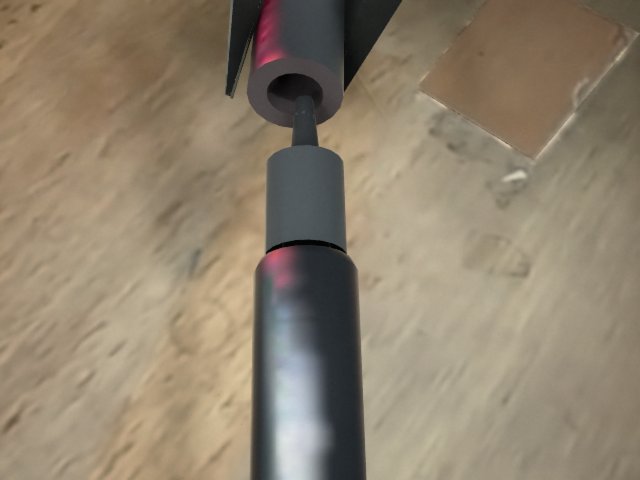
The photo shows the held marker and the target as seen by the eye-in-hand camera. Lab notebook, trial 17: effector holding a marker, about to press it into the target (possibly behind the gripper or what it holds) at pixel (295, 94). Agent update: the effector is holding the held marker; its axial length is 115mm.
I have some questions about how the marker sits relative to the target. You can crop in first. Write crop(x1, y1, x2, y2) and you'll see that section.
crop(190, 20, 440, 270)
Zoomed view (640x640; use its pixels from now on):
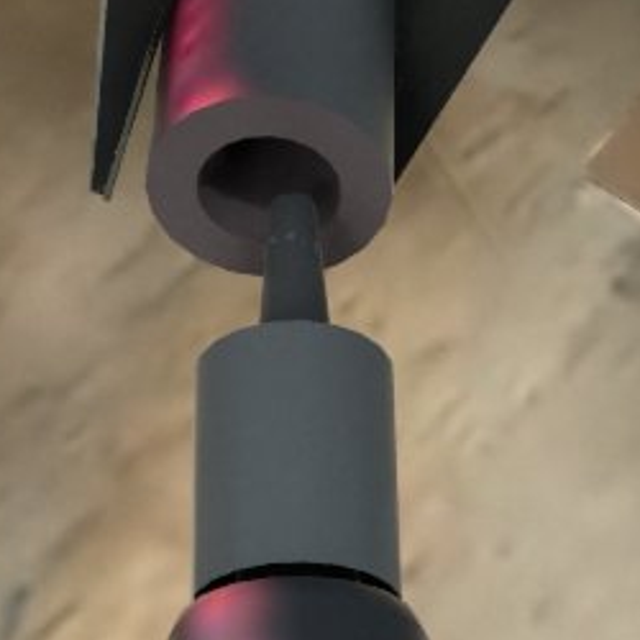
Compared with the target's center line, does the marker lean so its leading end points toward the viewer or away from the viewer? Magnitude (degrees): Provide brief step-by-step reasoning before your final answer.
If it were straight, the marker would be seen about 44° from end-on
It's seen about 53° from end-on
Its back end leans 53 - 44 = 9° away from the viewer, so its leading end points toward the viewer
So: toward, 9°
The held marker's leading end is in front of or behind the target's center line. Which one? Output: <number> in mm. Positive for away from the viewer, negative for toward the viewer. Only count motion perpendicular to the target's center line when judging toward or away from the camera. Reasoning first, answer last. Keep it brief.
Leading end at (292, 203), target at (268, 191)
Gap along the axis ≈ 1.3 mm
Pushed straight in, it lands at (293, 188)
Its miss has a component of 4.2 px toward the viewer
Scale that way ≈ 11.83 px/mm
Offset = 4.2 / 11.83 = 0.4 mm
So: -0.4
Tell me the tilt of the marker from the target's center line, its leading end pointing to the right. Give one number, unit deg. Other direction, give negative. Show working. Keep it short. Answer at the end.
Leading end at (292, 203)
20 mm back along its center line: (295, 490)
If it were straight, that would be at (278, 460)
The difference has a component of 19.5 px to the right
At about 17.83 px/mm, that's 19.5 / 17.83 = 1.1 mm
Its back end leans asin(1.1 / 20) = 3° that way, so its leading end points to the left
So: -3
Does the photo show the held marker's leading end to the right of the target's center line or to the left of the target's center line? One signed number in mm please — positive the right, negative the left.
1.5
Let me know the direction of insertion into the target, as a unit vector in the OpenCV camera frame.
[0.03, -0.82, 0.57]
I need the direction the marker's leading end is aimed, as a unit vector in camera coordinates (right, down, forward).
[-0.02, -0.90, 0.44]
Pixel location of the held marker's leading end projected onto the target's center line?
(267, 206)
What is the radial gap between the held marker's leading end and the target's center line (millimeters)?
1.5 mm
